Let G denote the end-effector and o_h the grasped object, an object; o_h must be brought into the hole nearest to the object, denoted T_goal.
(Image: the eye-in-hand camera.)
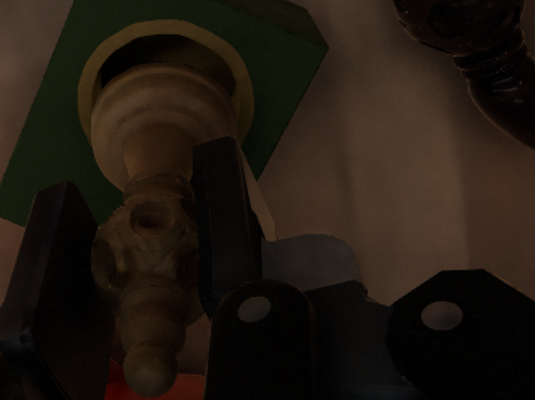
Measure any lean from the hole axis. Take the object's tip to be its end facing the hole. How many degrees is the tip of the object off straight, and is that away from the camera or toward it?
9°, toward the camera

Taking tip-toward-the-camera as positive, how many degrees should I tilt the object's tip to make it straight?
-9 degrees

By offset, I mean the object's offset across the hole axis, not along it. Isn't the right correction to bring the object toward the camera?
Yes

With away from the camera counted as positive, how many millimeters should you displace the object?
-2.9 mm

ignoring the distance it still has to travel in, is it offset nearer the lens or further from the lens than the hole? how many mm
further from the lens, 2.9 mm
